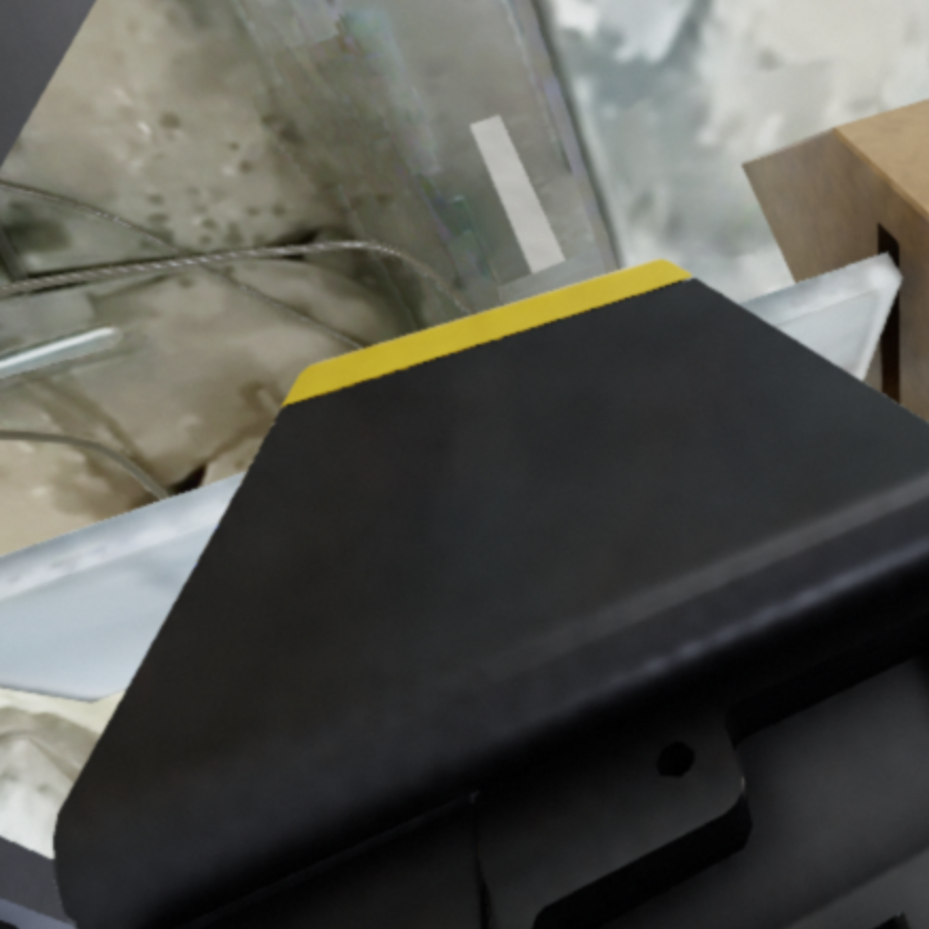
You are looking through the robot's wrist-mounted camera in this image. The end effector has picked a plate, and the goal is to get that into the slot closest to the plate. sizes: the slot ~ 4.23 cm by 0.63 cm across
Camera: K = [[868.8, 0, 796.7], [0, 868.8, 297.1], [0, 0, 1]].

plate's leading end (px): [872, 332]
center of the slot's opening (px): [889, 341]
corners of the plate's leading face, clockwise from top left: [887, 251], [903, 278], [861, 397], [849, 374]
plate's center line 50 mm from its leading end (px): [569, 446]
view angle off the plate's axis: 70 deg
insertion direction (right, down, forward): [0.91, -0.32, 0.28]
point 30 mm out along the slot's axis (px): [713, 408]
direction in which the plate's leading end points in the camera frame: [0.91, -0.32, 0.28]
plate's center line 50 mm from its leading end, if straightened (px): [570, 447]
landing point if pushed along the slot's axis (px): [879, 330]
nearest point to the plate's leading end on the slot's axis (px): [882, 343]
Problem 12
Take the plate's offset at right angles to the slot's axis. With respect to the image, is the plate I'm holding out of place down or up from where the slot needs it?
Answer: up
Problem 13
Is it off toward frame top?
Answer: Yes
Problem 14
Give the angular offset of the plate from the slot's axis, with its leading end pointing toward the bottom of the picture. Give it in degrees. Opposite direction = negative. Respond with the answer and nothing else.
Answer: 0
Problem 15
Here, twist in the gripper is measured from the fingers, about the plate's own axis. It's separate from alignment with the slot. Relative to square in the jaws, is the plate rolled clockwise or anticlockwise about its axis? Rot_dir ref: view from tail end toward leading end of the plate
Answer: clockwise
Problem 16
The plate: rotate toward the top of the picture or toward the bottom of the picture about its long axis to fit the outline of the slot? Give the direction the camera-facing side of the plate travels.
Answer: up
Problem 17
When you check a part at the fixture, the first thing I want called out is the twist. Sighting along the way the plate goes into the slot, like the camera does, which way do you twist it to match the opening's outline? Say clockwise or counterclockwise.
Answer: counterclockwise
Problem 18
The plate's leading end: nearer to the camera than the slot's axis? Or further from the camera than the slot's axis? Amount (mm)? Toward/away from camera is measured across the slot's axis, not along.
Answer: further, 2.5 mm
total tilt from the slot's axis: 0 deg
